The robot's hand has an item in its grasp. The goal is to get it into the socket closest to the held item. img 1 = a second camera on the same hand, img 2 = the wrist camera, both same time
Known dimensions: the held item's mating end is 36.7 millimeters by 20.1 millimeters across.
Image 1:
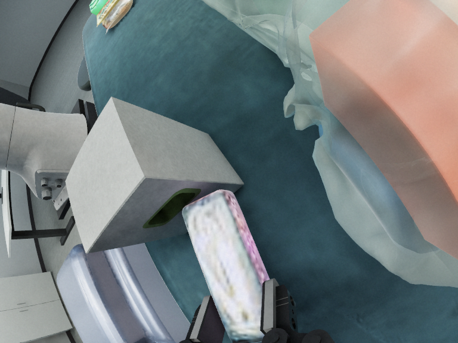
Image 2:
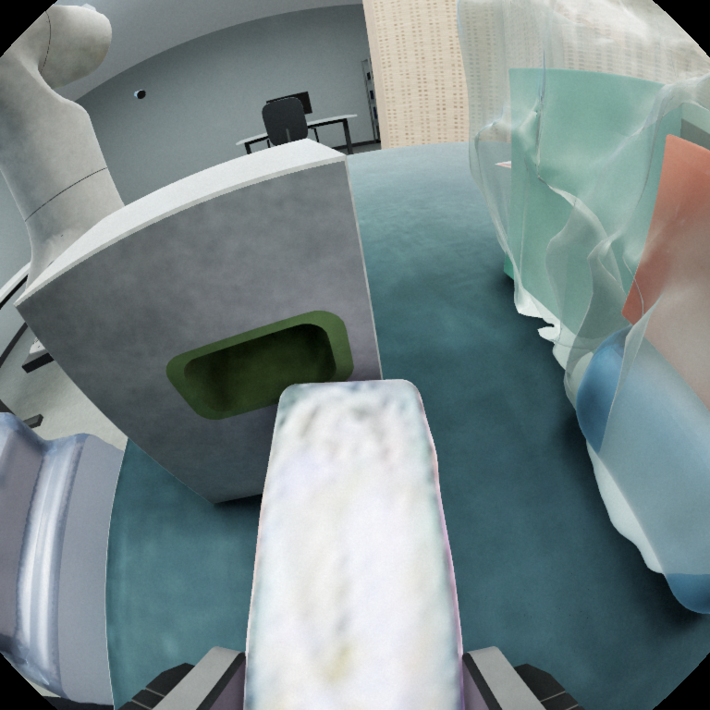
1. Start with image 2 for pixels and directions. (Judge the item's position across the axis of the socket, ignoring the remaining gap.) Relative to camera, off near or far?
Far
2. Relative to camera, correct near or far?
Near
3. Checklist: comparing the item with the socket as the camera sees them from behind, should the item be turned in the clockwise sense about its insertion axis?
No
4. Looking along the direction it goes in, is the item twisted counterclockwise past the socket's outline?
No.
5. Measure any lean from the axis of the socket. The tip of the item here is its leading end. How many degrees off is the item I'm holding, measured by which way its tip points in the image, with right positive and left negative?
13°
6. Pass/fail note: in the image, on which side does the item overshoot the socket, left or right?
Right
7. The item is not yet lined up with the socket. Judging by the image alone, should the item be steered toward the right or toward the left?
Toward the left
